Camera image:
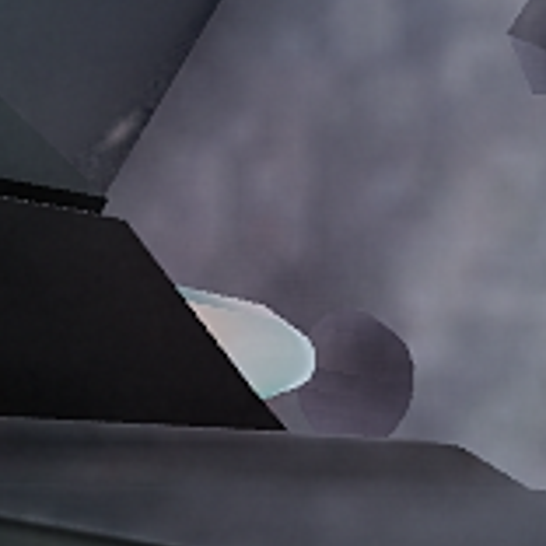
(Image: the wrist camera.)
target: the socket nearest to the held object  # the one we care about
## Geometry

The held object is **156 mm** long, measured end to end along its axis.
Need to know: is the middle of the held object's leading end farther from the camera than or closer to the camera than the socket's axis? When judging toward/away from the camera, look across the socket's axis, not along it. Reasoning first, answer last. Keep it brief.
Leading end at (295, 360), socket at (353, 376)
Gap along the axis ≈ 4.5 mm
Pushed straight in, it lands at (329, 366)
Its miss has a component of 25.4 px farther from the camera
Scale that way ≈ 10.7 px/mm
Offset = 25.4 / 10.7 = 2.4 mm
So: Farther
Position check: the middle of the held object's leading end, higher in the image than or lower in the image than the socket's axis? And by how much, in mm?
0.4 mm higher
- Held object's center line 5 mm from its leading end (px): (252, 351)
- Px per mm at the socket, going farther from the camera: 10.8
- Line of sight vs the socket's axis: 35°
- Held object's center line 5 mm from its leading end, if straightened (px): (256, 352)
